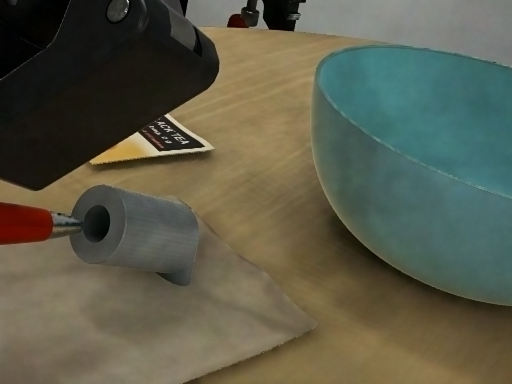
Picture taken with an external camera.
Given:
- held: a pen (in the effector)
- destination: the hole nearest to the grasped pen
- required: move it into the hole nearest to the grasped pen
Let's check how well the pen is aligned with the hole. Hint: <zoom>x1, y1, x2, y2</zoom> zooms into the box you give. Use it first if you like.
<zoom>0, 140, 200, 340</zoom>
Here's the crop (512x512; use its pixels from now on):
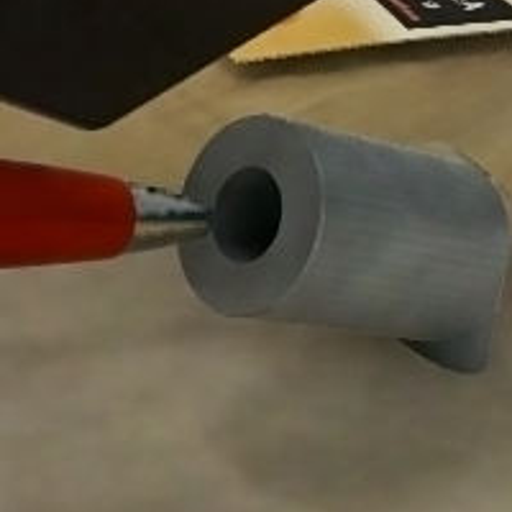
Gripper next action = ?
Swing the pen's rear end 6° toward the top of the picture, pivoting on its leading end. Shift the pen 0.002 m toward the top of the picture and 0.006 m to the far side. Then push it straight in.
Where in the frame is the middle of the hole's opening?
[246, 214]
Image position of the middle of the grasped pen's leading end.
[205, 220]
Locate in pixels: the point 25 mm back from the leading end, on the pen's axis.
[41, 215]
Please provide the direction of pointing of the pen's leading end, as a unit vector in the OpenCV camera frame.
[0.60, 0.06, 0.80]
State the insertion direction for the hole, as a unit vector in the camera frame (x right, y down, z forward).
[0.56, 0.17, 0.81]
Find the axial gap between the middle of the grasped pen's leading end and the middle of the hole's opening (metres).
0.012 m
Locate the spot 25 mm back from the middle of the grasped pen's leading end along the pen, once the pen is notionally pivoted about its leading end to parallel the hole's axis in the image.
[48, 193]
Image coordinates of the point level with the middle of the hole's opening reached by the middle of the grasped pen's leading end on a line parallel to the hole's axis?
[275, 232]
